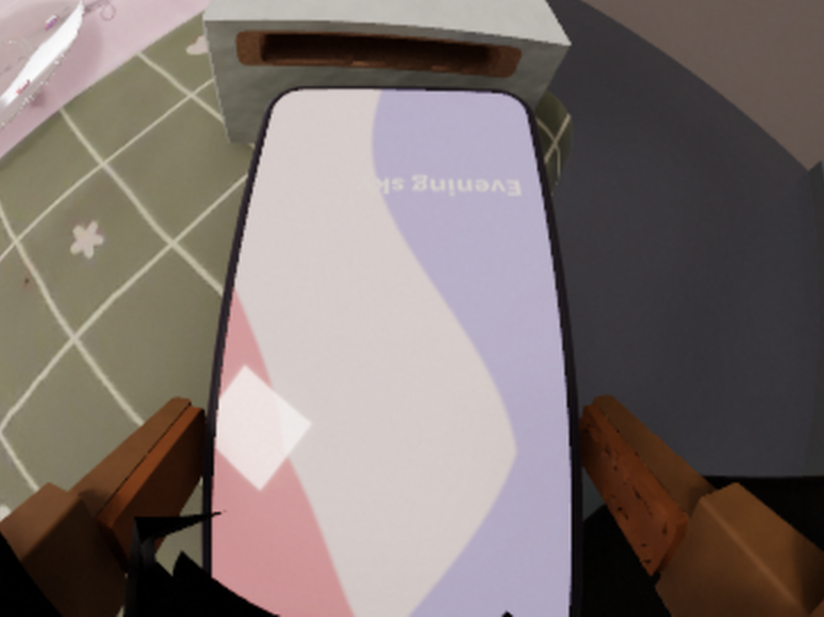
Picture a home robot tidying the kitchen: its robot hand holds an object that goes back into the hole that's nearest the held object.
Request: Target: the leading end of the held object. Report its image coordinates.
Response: (399, 94)

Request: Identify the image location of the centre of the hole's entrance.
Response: (383, 52)

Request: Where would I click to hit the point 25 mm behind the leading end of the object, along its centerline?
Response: (397, 171)

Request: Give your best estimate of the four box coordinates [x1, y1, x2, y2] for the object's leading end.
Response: [289, 82, 510, 108]

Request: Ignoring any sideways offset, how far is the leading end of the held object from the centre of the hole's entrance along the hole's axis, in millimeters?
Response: 16.1 mm

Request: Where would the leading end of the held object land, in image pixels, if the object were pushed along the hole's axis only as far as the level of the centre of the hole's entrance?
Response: (395, 56)

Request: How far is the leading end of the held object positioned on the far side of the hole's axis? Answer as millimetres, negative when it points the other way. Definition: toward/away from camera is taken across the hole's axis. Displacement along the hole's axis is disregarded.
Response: 2.2

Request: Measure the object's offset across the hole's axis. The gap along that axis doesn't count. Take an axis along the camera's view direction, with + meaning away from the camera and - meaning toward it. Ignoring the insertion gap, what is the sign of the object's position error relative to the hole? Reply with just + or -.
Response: +

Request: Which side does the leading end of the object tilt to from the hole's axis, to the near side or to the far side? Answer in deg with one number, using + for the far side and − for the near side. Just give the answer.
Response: -1

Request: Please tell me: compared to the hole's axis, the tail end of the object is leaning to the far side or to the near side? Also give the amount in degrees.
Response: 1° to the far side

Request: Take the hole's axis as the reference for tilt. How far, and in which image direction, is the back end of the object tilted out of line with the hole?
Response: 6° to the left

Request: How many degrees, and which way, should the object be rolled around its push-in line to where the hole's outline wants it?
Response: 9° clockwise.

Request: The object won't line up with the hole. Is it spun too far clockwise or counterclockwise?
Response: It's spun 9° too far counterclockwise.

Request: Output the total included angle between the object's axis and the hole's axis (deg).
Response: 6
